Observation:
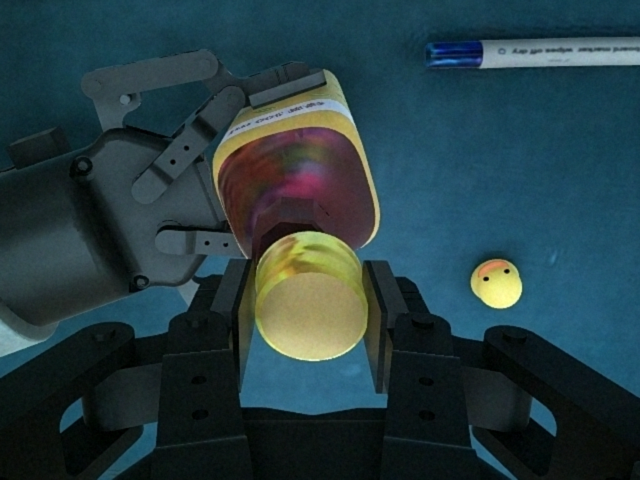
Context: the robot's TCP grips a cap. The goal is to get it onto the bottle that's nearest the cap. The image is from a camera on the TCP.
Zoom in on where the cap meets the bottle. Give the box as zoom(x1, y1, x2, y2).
zoom(200, 190, 390, 380)
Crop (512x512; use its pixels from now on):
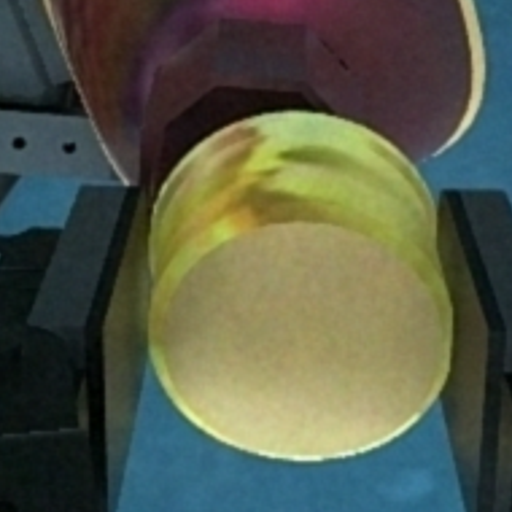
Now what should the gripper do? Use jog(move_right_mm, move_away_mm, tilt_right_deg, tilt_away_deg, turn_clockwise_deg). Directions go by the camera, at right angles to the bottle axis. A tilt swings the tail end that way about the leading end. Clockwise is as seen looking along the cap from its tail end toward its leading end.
jog(-5.3, -6.0, -1, 1, 0)
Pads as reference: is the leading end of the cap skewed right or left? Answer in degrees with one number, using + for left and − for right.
0
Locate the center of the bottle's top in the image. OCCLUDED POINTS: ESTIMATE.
(250, 180)
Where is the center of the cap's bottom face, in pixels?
(294, 240)
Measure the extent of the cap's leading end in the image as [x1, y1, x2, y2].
[150, 109, 438, 361]
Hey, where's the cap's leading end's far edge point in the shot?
(290, 363)
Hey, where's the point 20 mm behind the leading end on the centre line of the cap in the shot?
(297, 330)
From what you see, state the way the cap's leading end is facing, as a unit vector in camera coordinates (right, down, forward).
[-0.03, -0.40, 0.92]
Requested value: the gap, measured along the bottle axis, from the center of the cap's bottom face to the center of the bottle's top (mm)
3 mm
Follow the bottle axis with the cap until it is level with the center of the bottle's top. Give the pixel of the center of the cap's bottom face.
(294, 227)
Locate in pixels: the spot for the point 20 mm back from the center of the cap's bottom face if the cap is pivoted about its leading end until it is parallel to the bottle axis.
(295, 332)
